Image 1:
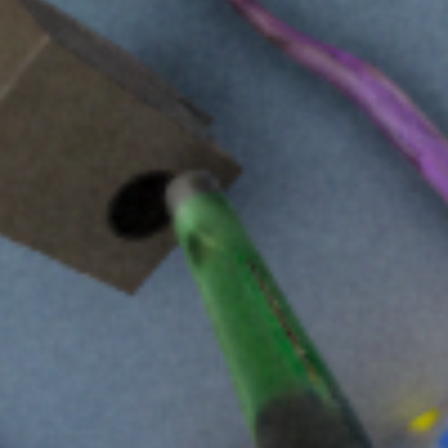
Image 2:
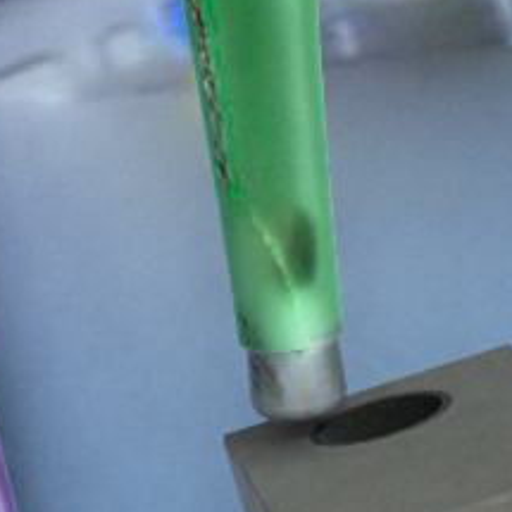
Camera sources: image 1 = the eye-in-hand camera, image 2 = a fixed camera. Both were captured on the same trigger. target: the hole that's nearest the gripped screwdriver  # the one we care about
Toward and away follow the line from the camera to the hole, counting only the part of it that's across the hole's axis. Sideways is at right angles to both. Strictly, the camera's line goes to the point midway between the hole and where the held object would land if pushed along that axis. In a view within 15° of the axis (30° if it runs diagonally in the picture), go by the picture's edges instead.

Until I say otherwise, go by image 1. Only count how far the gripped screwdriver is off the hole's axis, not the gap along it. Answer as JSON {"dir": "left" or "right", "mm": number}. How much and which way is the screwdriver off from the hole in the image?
{"dir": "right", "mm": 7.6}

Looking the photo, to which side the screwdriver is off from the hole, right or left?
Right

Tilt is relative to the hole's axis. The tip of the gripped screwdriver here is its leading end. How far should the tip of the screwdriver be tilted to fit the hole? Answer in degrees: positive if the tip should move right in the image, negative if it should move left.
-9°
